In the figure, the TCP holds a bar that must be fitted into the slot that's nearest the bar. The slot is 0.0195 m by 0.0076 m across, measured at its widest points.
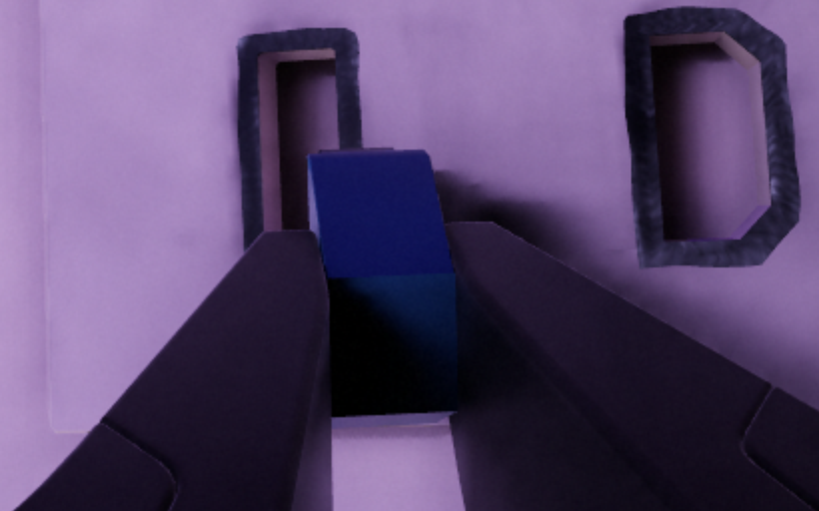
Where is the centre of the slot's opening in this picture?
(299, 153)
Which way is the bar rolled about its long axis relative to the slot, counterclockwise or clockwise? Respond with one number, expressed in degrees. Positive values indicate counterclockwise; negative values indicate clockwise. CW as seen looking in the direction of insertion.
-1
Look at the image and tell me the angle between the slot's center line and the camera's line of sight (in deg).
10
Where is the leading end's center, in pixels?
(359, 254)
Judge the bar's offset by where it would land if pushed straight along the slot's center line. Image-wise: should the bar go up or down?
Up
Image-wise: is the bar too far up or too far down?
Too far down
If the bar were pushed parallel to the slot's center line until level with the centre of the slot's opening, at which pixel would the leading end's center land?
(370, 251)
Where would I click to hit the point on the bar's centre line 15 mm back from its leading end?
(377, 302)
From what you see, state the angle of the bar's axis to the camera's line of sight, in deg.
15
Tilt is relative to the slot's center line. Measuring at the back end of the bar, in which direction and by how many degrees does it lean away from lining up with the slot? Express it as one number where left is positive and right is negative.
-13°
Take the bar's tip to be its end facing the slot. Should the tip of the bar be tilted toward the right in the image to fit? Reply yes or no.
yes
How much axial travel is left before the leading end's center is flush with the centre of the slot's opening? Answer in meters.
Can't tell exactly when looking along the axis: roughly 0.0000 to 0.0130 m. A look from the side would help.
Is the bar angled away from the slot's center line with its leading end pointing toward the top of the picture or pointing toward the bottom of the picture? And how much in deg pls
12° up
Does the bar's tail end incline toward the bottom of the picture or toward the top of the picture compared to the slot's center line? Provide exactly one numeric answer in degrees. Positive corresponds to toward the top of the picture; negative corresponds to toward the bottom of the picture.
-12
